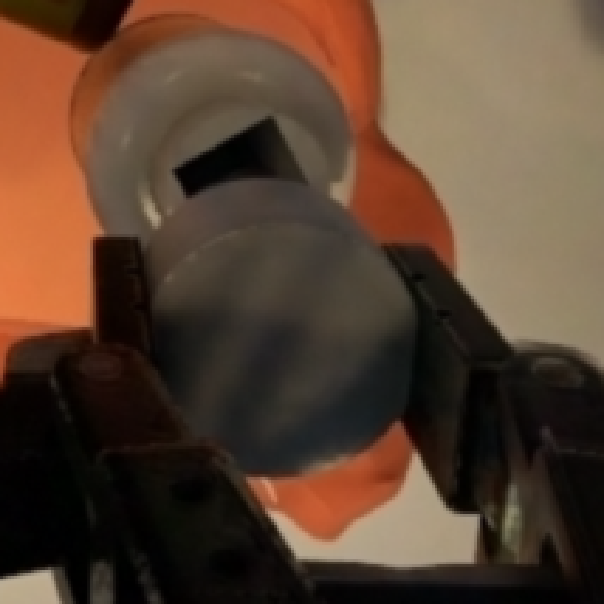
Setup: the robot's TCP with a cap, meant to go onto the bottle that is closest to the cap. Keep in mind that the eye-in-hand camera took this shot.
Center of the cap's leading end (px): [257, 293]
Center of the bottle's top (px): [248, 191]
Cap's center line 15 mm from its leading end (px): [274, 342]
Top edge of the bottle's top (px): [250, 107]
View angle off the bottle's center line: 17.8 degrees
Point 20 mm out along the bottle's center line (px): [275, 217]
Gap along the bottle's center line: 33.9 mm
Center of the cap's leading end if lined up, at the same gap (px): [297, 239]
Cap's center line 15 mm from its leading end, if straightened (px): [282, 326]
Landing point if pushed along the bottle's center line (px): [215, 237]
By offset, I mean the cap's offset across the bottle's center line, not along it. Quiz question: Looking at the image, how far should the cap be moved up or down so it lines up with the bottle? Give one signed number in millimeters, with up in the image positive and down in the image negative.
+8.6 mm
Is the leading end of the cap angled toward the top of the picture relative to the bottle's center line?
Yes
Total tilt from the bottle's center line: 9.9 degrees
